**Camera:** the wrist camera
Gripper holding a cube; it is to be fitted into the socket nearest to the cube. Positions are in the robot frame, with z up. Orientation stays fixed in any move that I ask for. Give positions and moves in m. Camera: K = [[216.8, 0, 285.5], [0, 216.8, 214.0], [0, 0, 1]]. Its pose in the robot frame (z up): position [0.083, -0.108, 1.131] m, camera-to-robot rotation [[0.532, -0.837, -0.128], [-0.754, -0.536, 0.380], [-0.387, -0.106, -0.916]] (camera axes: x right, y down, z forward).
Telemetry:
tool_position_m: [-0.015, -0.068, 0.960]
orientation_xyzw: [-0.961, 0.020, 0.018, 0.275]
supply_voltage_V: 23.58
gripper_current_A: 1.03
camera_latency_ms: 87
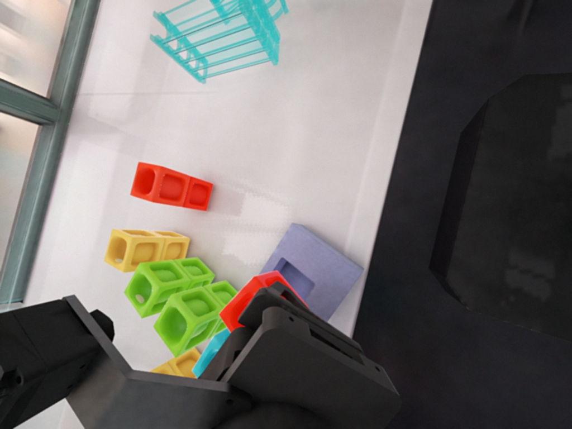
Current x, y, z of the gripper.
[-0.015, -0.068, 0.960]
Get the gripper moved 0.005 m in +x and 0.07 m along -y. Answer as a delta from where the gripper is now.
[0.005, -0.070, 0.000]
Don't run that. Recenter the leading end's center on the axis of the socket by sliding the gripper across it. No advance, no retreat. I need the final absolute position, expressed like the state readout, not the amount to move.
[-0.011, -0.059, 0.960]
